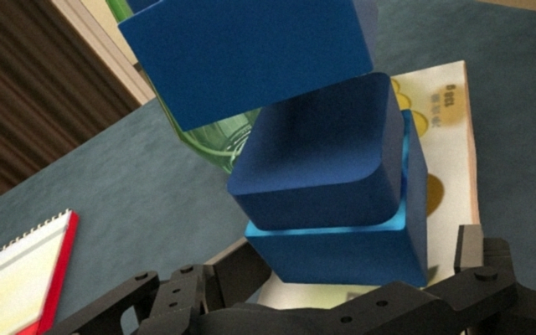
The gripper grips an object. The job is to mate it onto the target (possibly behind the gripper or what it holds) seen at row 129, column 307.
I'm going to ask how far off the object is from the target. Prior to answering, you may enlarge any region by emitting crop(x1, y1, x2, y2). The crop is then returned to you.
crop(170, 0, 490, 320)
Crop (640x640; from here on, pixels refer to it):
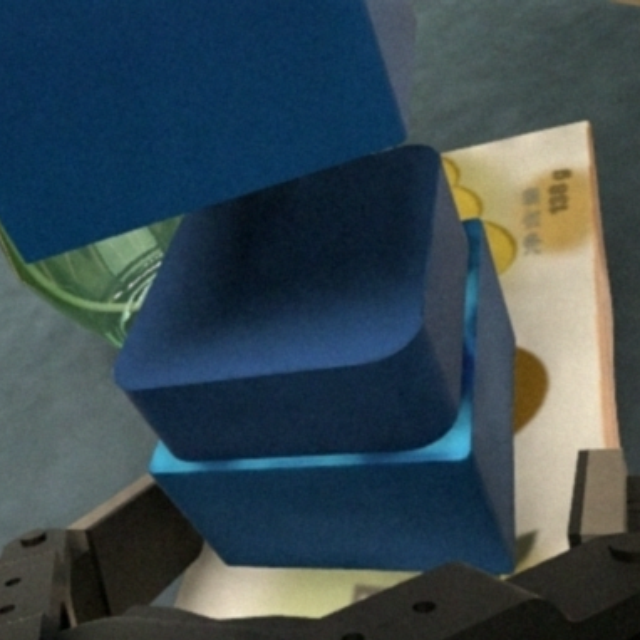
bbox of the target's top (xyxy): [97, 133, 444, 393]
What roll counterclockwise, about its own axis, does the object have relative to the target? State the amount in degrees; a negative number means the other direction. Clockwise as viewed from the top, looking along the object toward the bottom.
6
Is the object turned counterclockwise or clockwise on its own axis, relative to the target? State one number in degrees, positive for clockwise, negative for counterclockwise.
-6
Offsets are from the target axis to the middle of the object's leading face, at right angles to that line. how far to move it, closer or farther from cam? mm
closer, 8.1 mm
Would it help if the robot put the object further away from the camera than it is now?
No
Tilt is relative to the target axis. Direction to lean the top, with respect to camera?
Toward the camera.
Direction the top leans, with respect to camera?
Away from the camera.
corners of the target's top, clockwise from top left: [187, 201], [444, 133], [420, 356], [97, 393]
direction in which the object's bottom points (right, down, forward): [0.41, 0.79, 0.45]
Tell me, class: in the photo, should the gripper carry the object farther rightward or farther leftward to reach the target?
It should carry it farther leftward.
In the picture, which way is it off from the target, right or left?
right
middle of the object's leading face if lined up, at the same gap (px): [224, 160]
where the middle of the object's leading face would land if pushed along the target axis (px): [284, 230]
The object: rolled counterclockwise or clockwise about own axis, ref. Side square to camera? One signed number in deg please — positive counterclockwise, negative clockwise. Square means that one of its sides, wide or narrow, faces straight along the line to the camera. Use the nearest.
-19
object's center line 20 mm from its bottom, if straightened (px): [185, 30]
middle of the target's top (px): [275, 259]
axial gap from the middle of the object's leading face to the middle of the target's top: 23.0 mm
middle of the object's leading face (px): [236, 132]
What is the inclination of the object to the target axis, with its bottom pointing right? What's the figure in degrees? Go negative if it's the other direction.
-3
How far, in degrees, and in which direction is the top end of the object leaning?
3° to the right
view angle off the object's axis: 75°
